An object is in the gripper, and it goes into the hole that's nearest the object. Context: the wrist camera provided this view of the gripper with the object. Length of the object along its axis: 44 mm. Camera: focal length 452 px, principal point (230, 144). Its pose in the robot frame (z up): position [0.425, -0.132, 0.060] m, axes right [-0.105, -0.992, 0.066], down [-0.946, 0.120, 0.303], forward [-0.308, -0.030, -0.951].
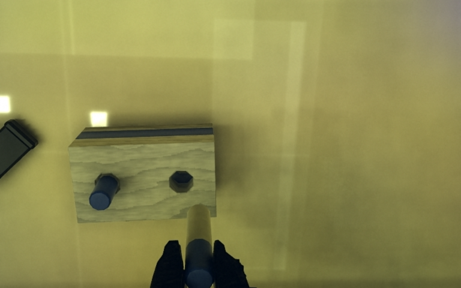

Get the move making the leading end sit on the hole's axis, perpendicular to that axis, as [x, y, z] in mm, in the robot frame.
[2.9, 7.3, 0.0]

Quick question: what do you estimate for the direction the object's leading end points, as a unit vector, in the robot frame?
[-0.01, 0.01, -1.00]

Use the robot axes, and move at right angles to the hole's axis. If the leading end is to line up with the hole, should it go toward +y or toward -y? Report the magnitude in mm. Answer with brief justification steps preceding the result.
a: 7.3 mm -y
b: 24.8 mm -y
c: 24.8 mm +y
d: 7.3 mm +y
Move to the right ≈ -7.7 mm, along [-0.18, -0.98, 0.00]
Move further from the camera ≈ -1.6 mm, along [-0.98, 0.18, 0.00]
y: -7.7 × -0.98 + -1.6 × 0.18 = 7.3 mm
Answer: d

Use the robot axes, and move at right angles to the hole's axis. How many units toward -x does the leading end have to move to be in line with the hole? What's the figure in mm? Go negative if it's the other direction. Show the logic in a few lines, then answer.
Move to the right ≈ -7.7 mm, along [-0.18, -0.98, 0.00]
Move further from the camera ≈ -1.6 mm, along [-0.98, 0.18, 0.00]
x: -7.7 × -0.18 + -1.6 × -0.98 = 3.0 mm
Answer: -3.0

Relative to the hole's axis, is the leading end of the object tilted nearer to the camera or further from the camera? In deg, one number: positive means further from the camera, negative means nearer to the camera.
1

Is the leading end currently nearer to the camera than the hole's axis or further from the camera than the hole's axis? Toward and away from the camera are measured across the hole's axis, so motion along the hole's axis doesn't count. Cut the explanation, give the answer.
further

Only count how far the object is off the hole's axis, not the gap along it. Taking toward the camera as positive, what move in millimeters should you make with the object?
1.6 mm
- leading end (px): (198, 214)
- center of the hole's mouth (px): (181, 182)
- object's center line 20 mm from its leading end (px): (199, 240)
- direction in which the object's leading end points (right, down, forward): [-0.07, -0.29, 0.95]
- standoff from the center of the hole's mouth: 27.8 mm
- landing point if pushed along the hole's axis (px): (198, 186)
